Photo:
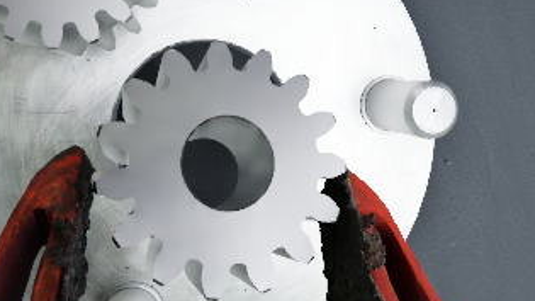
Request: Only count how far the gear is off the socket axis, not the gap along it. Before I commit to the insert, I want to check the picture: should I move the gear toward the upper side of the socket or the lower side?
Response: Move it toward the upper side in the picture.
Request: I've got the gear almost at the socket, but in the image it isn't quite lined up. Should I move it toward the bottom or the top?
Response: top
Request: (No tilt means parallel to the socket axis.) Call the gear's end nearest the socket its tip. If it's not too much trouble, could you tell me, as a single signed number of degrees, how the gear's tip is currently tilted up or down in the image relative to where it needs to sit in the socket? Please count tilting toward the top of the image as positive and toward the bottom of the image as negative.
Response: -15°
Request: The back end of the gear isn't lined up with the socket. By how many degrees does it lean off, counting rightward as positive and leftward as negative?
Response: +7°
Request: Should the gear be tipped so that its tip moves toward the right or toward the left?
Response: Its tip should move toward the right.
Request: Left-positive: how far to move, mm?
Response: -1.8 mm
